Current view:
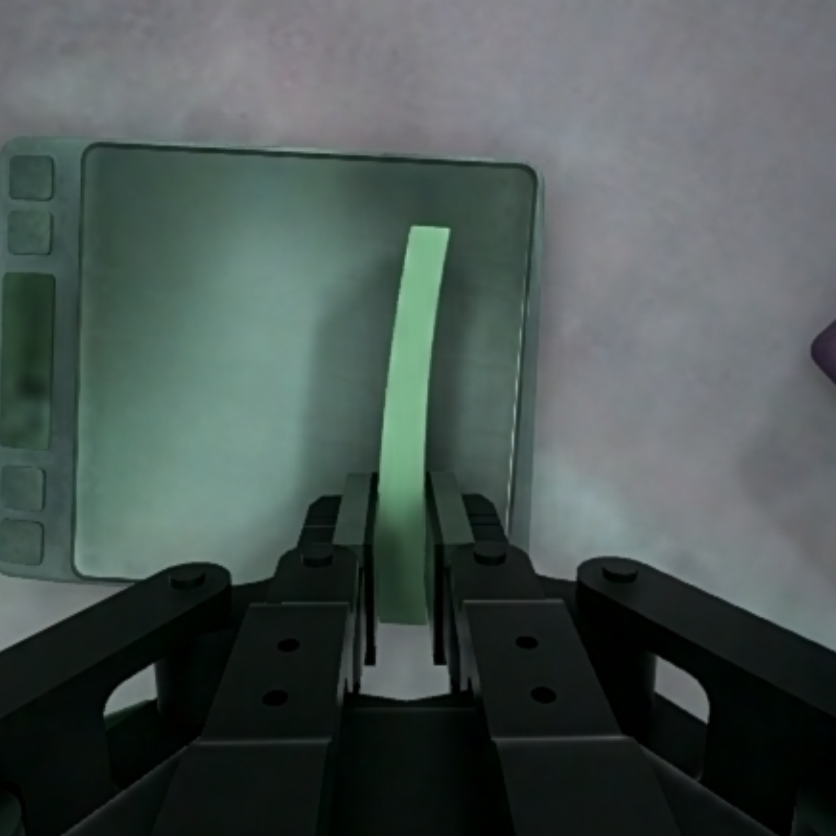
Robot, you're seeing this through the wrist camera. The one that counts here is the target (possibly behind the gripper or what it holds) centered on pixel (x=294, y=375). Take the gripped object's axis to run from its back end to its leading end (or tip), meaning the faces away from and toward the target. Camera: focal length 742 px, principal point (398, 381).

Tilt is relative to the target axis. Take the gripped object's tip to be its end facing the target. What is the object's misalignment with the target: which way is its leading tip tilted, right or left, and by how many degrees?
Left, 3 degrees

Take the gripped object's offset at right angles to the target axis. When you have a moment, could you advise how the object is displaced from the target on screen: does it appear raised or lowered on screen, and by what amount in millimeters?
Lowered, 8.7 mm

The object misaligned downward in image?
Yes

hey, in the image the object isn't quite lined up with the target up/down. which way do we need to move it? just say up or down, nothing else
up

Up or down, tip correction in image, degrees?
Down 4°

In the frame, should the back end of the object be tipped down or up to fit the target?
up

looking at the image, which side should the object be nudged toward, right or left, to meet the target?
left

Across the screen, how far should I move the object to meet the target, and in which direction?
25.5 mm to the left
